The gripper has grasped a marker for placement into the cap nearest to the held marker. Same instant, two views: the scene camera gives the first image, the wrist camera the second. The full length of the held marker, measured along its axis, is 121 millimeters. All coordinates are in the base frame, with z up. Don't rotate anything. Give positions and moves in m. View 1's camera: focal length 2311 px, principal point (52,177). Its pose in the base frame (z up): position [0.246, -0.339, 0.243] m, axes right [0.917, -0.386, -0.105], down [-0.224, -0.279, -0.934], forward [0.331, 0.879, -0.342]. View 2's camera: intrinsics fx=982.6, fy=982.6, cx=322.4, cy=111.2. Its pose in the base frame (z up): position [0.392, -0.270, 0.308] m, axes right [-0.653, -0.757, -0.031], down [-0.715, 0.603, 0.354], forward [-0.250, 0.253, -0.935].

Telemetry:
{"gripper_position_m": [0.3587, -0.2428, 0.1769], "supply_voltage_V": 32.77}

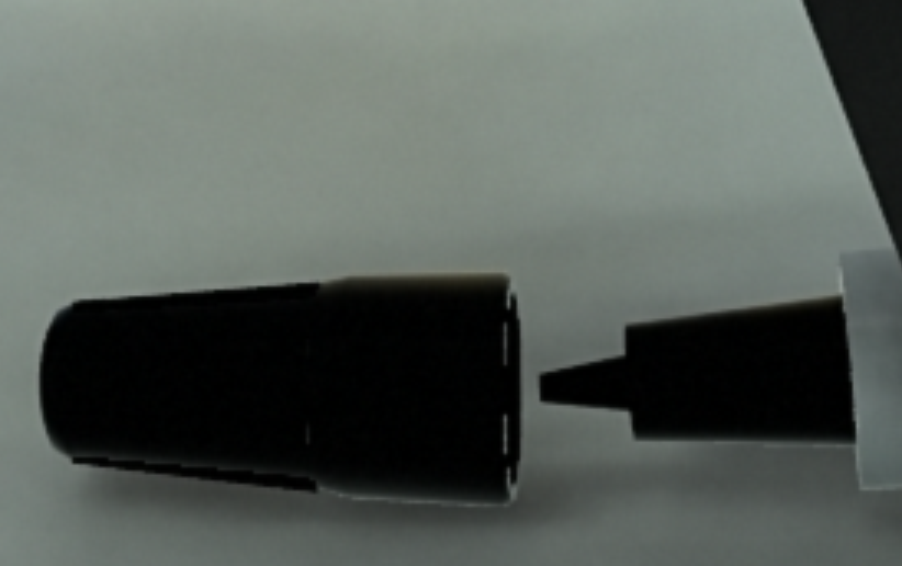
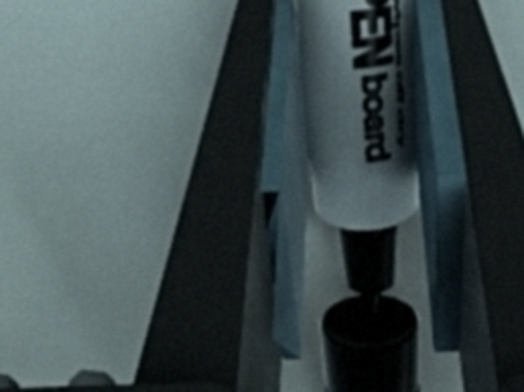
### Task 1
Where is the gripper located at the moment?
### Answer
[0.3587, -0.2428, 0.1769]
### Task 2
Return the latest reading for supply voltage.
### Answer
32.77 V
